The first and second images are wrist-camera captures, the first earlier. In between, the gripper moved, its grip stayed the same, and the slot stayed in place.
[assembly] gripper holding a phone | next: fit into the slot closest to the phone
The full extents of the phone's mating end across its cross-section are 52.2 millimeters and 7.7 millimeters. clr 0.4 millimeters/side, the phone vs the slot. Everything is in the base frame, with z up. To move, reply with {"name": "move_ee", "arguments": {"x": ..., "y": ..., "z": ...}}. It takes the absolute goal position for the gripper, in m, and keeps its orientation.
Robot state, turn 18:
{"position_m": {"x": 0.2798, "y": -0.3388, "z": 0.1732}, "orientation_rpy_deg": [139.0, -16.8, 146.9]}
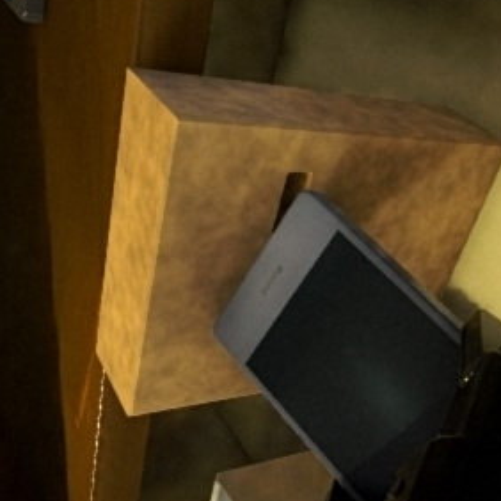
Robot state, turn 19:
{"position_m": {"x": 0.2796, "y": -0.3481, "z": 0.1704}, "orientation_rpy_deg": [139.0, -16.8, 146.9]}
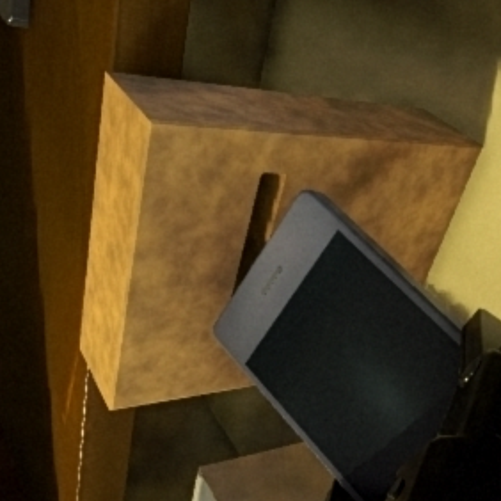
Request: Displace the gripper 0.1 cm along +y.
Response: {"name": "move_ee", "arguments": {"x": 0.2796, "y": -0.3471, "z": 0.1704}}

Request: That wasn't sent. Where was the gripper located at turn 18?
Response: {"x": 0.2798, "y": -0.3388, "z": 0.1732}
